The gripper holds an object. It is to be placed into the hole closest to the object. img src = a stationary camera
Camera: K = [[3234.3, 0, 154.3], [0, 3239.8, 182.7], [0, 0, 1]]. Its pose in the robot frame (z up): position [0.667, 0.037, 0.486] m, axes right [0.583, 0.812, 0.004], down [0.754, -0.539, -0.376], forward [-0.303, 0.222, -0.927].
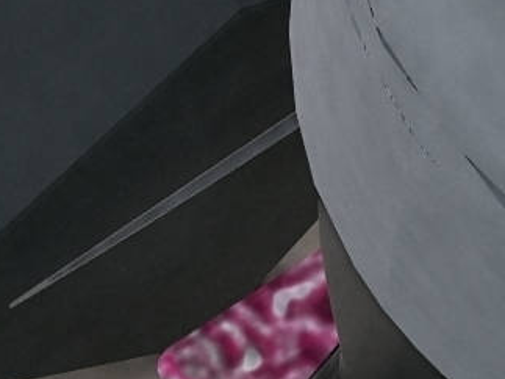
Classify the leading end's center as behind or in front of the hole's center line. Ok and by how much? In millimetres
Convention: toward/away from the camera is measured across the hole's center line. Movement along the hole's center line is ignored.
Behind, 3.4 mm
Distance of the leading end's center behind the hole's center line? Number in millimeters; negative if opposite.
3.4
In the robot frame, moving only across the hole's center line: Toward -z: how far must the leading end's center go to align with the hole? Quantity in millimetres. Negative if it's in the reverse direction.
-2.8
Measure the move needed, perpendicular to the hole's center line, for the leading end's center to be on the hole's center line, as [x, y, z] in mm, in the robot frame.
[0.0, -2.6, 2.8]
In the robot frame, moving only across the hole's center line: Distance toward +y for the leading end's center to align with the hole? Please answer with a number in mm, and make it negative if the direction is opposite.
-2.6
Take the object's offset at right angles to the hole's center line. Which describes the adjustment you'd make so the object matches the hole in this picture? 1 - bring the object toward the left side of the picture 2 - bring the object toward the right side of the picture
1
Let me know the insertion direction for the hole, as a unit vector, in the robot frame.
[-1.00, 0.00, 0.00]
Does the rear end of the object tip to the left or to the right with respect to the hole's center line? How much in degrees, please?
Left, 0.5 deg
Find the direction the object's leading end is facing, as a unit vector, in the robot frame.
[-1.00, 0.01, 0.01]
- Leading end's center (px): [309, 255]
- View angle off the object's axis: 75.3 deg
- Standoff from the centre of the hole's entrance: 17.6 mm
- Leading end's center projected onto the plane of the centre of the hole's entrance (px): [238, 165]
